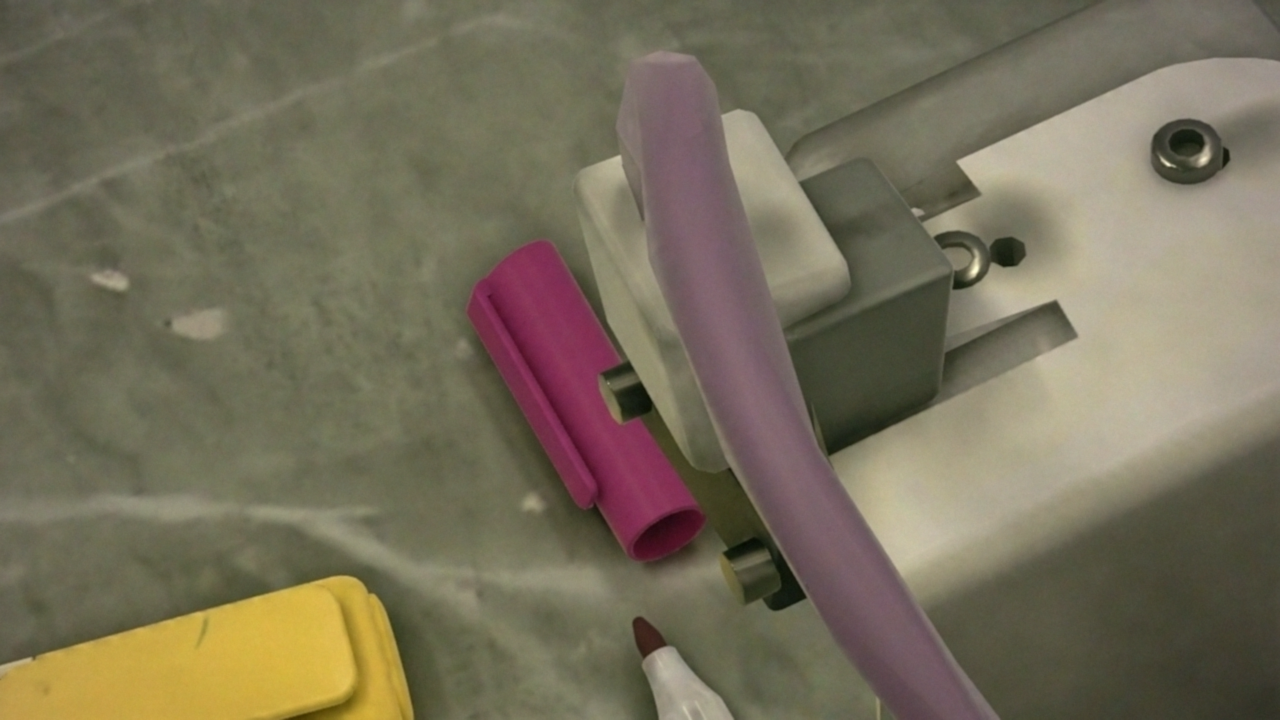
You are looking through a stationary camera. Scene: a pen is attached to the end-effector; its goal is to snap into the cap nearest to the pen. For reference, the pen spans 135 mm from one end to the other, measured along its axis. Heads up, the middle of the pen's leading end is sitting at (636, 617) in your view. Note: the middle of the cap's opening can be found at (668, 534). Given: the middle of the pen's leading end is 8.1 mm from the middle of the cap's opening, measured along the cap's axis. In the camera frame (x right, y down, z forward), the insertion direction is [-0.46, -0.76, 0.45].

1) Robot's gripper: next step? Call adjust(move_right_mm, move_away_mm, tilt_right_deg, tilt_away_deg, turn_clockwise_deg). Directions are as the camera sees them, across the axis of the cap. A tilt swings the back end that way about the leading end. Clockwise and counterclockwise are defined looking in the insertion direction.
adjust(8.1, 2.1, 0, -1, 0)

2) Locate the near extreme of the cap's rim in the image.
(659, 519)

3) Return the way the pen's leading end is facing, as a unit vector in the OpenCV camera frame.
[-0.46, -0.77, 0.44]

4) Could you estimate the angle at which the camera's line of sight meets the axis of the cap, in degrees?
65

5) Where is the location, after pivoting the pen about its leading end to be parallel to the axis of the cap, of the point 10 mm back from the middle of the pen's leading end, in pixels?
(675, 687)

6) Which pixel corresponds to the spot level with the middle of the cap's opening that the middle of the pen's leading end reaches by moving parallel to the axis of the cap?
(604, 562)
